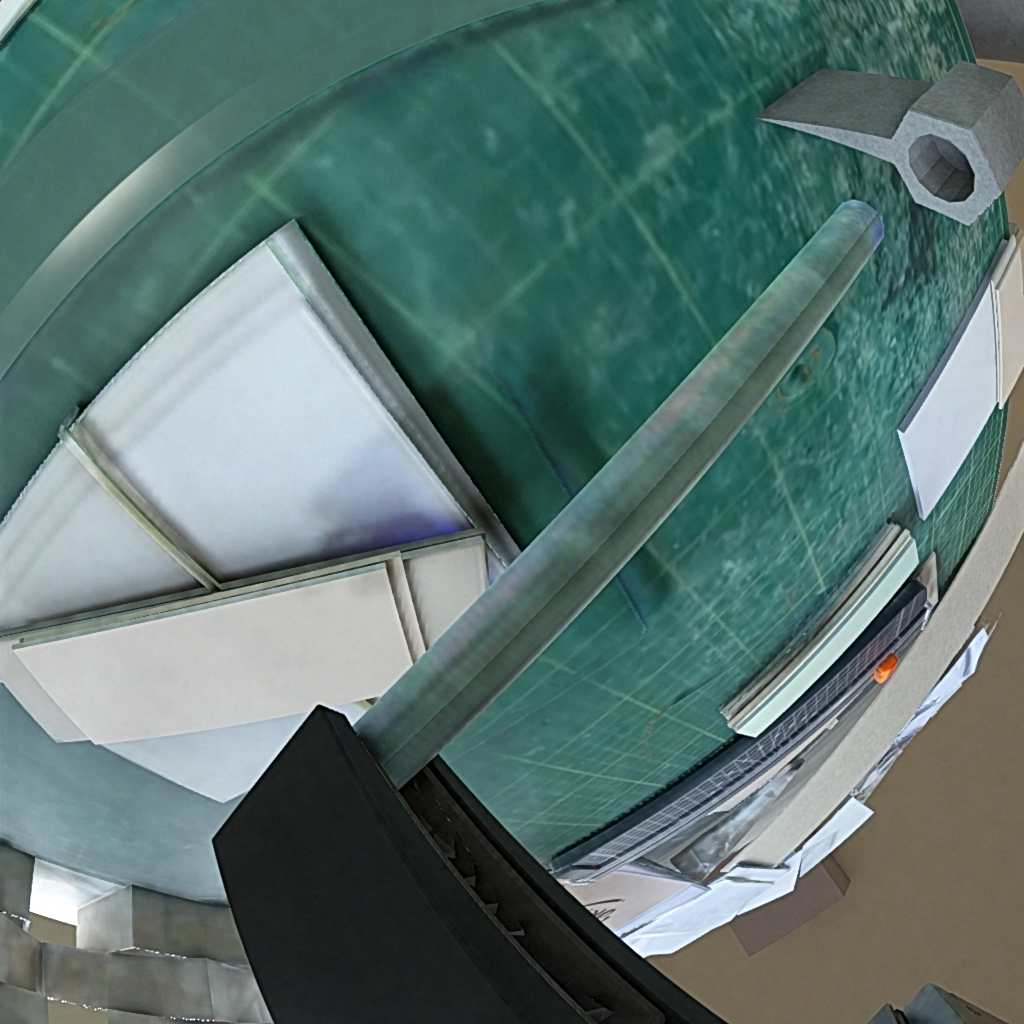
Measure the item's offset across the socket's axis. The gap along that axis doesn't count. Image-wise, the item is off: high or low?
High
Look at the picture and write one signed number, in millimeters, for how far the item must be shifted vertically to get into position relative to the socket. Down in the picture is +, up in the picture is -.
+4.4 mm
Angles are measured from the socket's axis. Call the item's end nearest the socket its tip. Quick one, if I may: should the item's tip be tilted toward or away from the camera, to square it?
Toward
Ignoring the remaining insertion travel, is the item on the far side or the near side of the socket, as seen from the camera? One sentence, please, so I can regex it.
It is on the far side.
